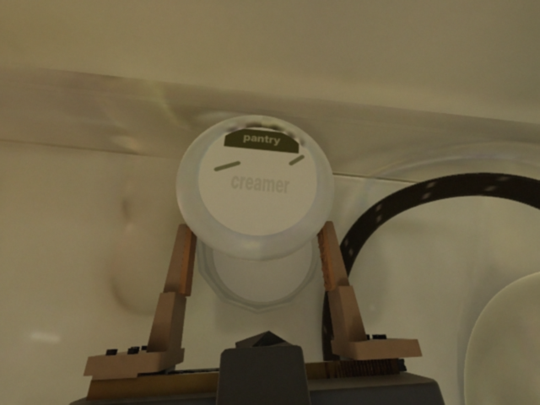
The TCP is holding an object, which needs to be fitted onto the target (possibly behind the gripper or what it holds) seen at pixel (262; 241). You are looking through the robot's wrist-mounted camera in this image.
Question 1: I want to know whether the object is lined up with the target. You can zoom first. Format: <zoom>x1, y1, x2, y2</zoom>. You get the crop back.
<zoom>120, 60, 450, 390</zoom>
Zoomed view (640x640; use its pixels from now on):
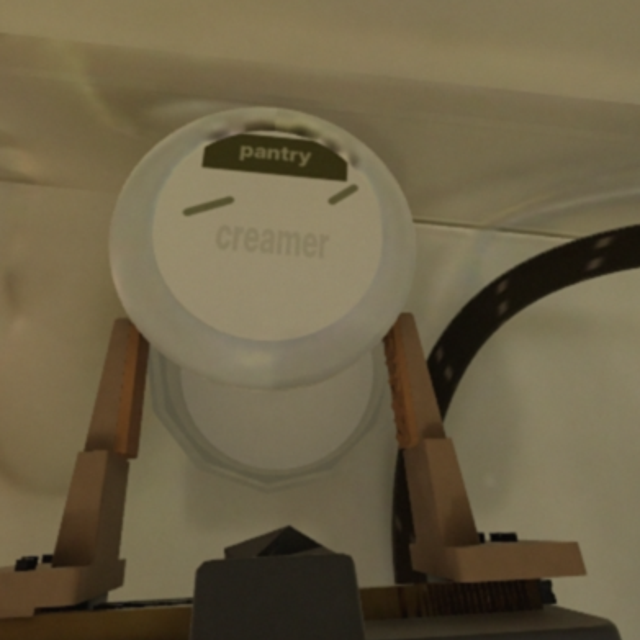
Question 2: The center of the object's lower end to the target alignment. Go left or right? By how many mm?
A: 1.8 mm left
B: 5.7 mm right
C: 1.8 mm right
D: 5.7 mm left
B
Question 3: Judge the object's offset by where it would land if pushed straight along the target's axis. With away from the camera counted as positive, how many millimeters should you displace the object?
-30.6 mm
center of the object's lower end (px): [267, 251]
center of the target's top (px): [276, 351]
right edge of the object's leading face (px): [404, 263]
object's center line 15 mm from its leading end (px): [268, 232]
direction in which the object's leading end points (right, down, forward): [-0.06, 0.30, 0.95]
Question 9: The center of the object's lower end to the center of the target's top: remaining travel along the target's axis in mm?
Can't tell exactly when looking along the axis: about 0 to 13 mm. A look from the side would settle it.
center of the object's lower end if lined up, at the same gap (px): [277, 347]
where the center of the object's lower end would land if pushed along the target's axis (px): [267, 258]
